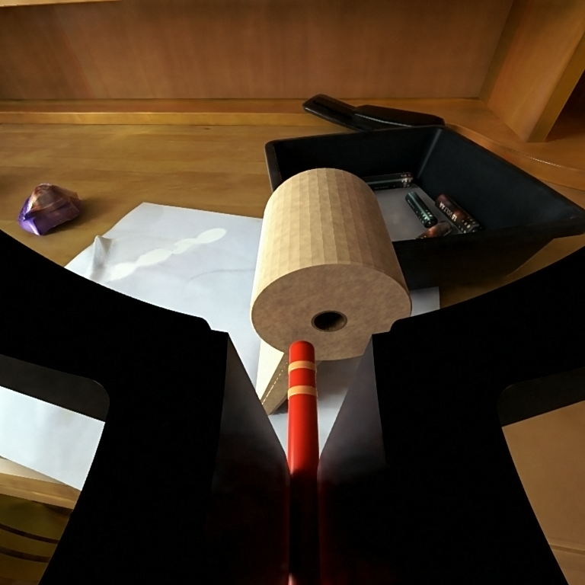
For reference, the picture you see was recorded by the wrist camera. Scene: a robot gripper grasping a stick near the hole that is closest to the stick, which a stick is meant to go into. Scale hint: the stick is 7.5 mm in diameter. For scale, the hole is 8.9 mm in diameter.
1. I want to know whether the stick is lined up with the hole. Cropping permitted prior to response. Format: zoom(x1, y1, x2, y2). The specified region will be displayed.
zoom(170, 250, 390, 470)
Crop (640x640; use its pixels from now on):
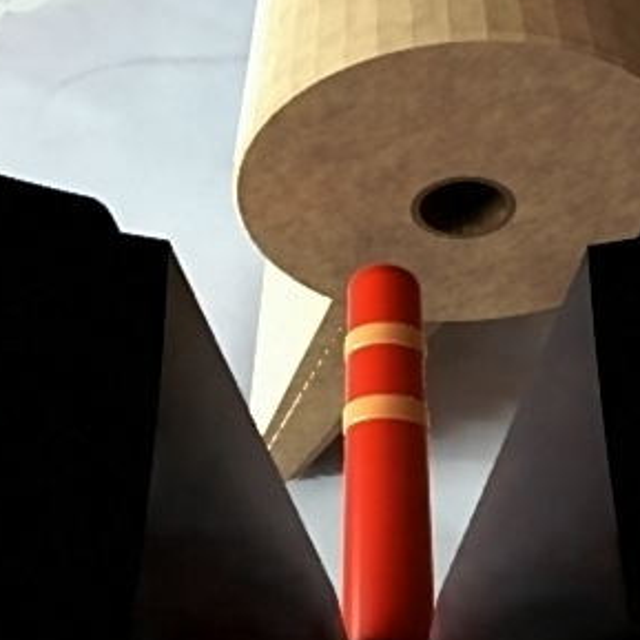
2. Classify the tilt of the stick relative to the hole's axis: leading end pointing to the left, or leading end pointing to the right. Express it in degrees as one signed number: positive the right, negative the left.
-0.3
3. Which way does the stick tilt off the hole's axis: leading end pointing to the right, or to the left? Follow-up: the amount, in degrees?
Left, 0.3 degrees
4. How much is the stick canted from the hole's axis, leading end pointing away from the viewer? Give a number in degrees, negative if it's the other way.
-0.9
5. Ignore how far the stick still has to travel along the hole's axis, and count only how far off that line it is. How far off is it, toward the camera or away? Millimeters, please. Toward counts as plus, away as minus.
-3 mm
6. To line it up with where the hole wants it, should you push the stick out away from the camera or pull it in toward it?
Pull in
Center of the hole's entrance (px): (463, 209)
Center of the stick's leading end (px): (384, 277)
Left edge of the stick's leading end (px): (348, 278)
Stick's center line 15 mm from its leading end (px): (386, 426)
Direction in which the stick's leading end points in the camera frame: [0.01, -0.75, 0.66]
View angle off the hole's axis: 53.9 degrees
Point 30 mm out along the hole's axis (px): (490, 526)
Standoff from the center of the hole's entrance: 6 mm
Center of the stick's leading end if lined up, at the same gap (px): (467, 257)
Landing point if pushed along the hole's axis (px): (384, 229)
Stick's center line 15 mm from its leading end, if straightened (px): (385, 425)
